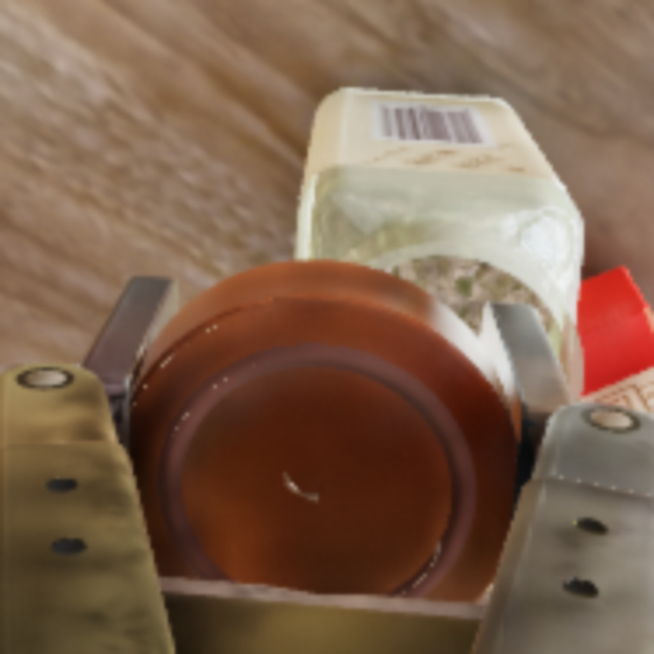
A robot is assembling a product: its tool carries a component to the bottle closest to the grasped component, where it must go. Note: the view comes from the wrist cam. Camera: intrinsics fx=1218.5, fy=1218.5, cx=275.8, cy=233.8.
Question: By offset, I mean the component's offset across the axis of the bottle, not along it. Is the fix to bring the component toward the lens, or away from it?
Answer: Away from the lens, 3.0 mm.
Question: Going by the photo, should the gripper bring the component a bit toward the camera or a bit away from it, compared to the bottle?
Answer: A bit away from the camera, 3.0 mm.
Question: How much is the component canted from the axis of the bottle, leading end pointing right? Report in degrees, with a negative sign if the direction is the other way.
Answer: -1
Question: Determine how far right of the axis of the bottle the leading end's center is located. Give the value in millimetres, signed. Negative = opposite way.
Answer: -15.7
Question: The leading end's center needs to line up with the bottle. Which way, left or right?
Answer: right
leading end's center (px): (318, 440)
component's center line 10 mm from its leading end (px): (316, 482)
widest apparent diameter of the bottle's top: 285 px
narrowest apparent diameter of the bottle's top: 261 px
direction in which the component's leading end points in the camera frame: [0.05, -0.29, 0.95]
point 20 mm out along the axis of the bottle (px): (451, 443)
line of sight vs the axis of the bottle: 23°
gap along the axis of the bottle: 24.3 mm
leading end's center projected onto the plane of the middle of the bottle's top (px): (324, 361)
